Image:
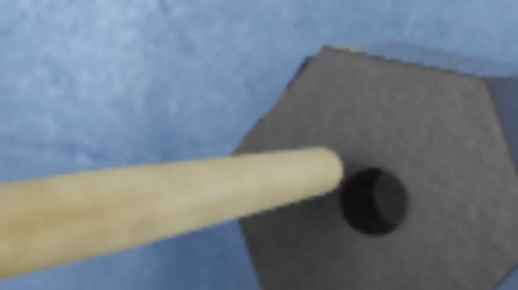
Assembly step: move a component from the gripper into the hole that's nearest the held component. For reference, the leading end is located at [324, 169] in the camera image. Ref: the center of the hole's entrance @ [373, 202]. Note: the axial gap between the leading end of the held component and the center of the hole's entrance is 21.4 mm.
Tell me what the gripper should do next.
Move the component 0.37 cm toward the bottom of the picture and 0.34 cm to the far side. Then slide it straight in.
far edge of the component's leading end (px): [302, 173]
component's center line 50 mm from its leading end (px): [108, 210]
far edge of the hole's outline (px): [340, 208]
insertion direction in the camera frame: [0.57, -0.04, 0.82]
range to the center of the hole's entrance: 23.8 cm
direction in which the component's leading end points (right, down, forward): [0.54, -0.05, 0.84]
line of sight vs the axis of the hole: 18.0°
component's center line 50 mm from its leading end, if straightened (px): [85, 208]
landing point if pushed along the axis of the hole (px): [400, 157]
